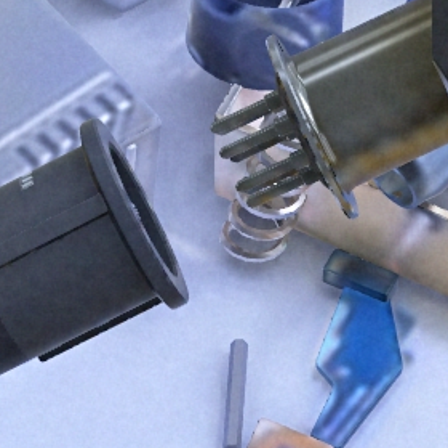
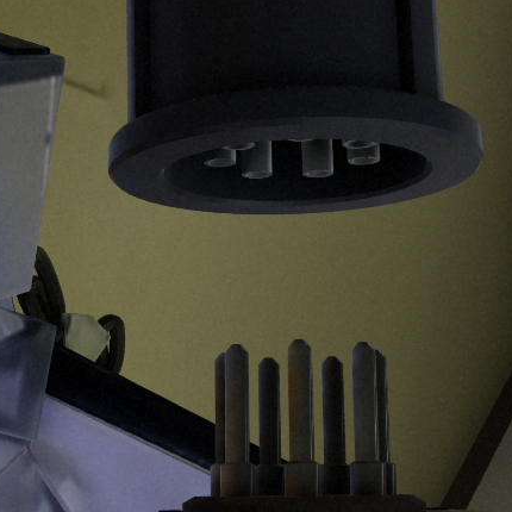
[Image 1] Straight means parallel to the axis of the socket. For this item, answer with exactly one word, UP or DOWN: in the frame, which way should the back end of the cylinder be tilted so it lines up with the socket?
UP
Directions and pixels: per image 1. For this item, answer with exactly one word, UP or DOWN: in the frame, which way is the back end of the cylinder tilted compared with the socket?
DOWN
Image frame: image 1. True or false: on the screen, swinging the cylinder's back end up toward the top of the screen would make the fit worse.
False
